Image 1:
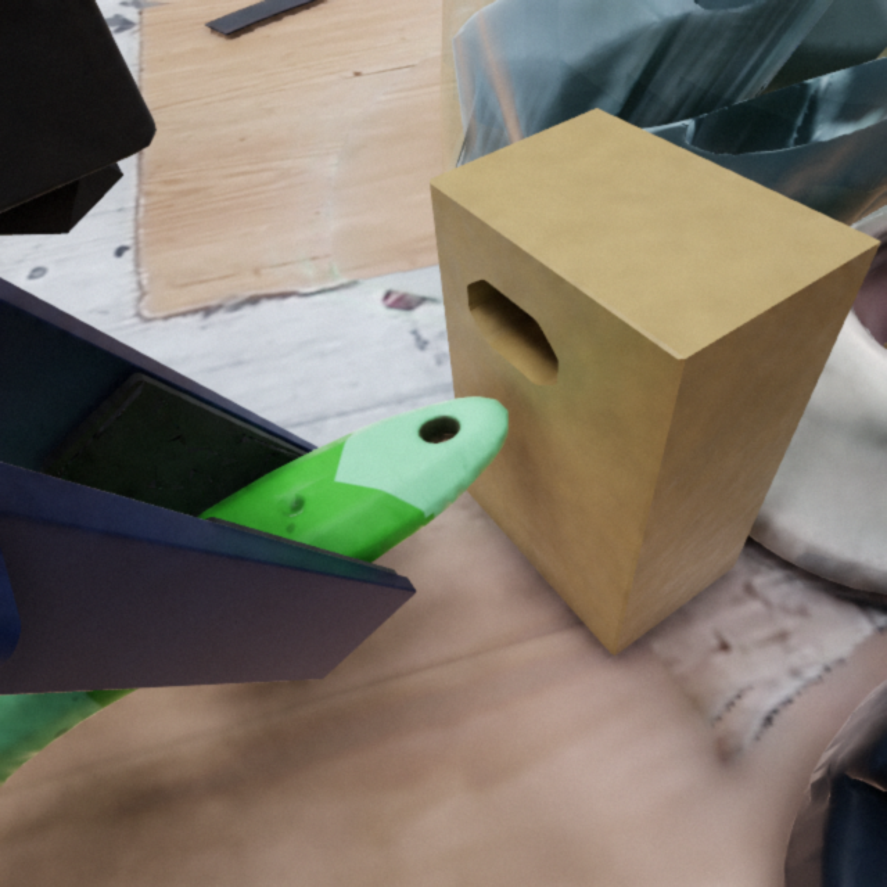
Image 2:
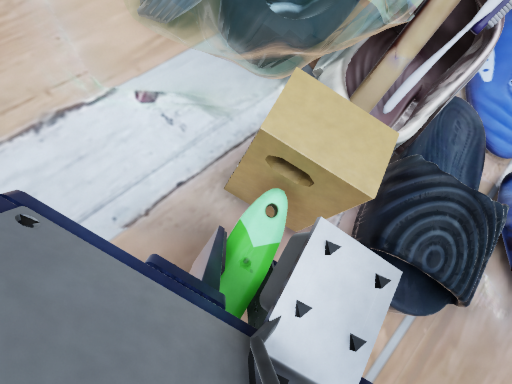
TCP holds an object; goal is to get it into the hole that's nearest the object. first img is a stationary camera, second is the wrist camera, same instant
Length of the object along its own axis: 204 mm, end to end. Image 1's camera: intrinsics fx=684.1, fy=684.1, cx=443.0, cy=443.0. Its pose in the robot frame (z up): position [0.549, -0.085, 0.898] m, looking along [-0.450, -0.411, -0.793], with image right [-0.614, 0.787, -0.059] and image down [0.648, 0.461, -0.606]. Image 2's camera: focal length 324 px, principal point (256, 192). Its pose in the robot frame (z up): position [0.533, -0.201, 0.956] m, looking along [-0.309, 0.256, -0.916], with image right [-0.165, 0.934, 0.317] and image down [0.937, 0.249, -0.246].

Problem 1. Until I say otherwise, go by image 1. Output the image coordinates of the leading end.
(502, 410)

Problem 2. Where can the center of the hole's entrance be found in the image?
(510, 332)

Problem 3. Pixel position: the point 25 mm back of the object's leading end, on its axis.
(404, 467)

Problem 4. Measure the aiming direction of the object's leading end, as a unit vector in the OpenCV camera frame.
[0.83, -0.48, 0.29]

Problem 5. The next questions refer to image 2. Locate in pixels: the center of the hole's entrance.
(289, 171)

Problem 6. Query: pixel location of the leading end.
(280, 190)

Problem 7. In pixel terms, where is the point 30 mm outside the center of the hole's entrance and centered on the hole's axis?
(265, 217)

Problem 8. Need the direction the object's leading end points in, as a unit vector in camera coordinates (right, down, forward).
[0.45, -0.82, 0.37]

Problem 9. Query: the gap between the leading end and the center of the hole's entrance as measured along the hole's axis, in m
0.0048

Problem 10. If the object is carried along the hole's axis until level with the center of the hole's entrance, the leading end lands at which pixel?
(283, 183)

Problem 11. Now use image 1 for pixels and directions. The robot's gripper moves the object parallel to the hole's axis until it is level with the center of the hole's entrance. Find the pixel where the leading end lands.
(520, 400)

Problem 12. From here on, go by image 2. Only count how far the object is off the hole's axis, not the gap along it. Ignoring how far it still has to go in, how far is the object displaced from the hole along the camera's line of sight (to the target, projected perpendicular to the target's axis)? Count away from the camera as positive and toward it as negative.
+17.2 mm

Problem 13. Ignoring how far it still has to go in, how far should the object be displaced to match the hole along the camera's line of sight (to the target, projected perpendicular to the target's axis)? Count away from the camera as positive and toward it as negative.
-17.2 mm

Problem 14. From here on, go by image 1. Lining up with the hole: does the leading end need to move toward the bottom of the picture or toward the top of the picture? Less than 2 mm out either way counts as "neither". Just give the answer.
up

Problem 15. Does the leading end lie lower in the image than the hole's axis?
yes

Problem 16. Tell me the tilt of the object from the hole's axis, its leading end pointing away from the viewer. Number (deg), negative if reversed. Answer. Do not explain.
0
